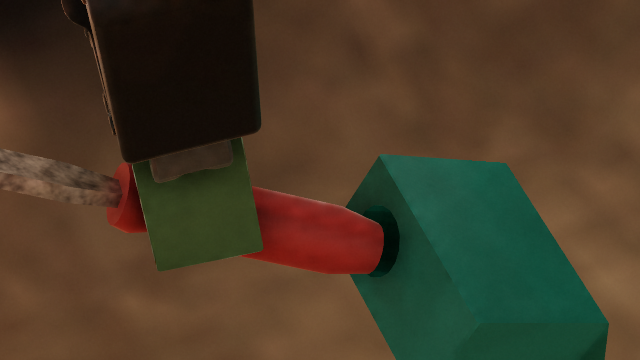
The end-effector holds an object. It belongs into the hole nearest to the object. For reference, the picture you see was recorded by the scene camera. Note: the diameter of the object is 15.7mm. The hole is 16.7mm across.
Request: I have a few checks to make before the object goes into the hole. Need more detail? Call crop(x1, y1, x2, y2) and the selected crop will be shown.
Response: crop(260, 130, 480, 350)
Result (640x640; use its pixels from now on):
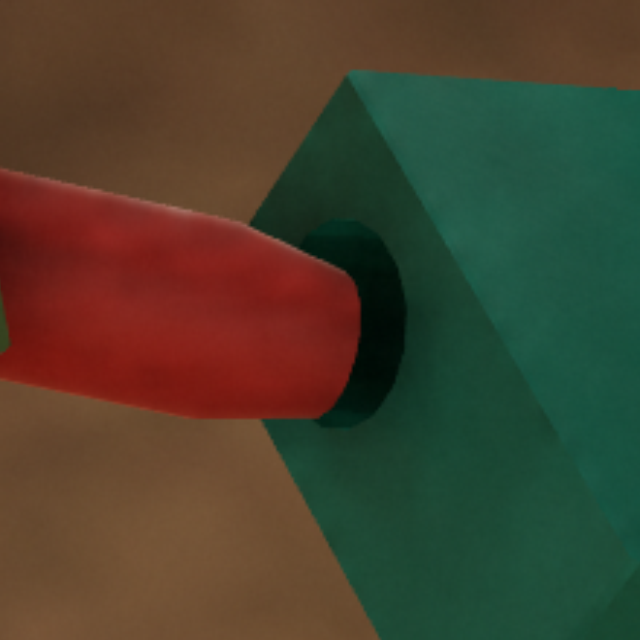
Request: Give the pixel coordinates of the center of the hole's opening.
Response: [339, 324]
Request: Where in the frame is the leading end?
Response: [325, 344]
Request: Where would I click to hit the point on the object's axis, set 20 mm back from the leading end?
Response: [96, 295]
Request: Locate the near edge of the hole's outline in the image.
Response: [407, 326]
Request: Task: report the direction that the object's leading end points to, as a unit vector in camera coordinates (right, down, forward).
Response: [0.89, 0.20, 0.40]
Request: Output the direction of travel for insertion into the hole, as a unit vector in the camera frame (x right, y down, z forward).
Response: [0.80, 0.05, 0.59]
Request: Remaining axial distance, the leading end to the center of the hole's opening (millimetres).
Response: 4 mm
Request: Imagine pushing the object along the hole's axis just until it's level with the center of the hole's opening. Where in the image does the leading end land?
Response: [367, 345]
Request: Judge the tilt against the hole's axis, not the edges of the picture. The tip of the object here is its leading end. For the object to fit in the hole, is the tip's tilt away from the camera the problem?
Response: No
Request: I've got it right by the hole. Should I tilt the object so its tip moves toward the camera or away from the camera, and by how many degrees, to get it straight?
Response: Tip away from the camera, 12°
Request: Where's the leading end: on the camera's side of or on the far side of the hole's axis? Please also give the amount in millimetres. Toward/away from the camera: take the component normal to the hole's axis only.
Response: camera's side, 4 mm
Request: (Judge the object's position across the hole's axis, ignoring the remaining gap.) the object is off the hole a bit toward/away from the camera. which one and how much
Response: toward, 4 mm
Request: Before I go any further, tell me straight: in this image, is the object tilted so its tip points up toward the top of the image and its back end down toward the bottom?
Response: No
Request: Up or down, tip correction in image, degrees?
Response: Up 9°
